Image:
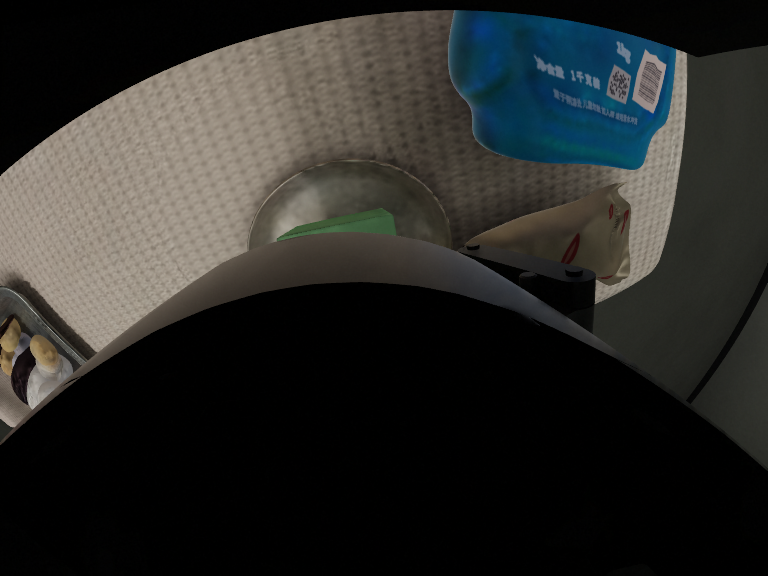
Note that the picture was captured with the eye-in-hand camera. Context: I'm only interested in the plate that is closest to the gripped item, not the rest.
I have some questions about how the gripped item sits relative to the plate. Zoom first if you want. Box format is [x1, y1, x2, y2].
[80, 30, 520, 470]
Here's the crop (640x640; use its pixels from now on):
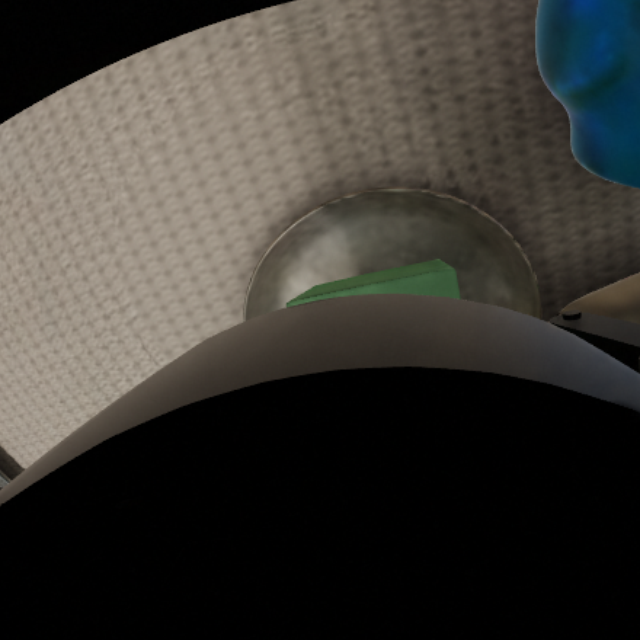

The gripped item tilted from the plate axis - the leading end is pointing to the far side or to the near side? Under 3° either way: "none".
Far side

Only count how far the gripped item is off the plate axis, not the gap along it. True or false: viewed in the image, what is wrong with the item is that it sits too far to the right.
False

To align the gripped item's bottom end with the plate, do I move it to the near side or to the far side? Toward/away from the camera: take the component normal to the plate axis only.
Far side

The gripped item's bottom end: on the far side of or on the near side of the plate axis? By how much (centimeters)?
1.88 cm to the near side
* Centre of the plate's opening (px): (394, 337)
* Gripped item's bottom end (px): (389, 332)
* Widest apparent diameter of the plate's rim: 291 px
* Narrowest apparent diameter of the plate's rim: 249 px
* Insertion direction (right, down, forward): [-0.13, -0.61, 0.79]
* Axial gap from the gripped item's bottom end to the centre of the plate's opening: 2.53 cm
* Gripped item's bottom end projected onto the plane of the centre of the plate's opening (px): (386, 301)
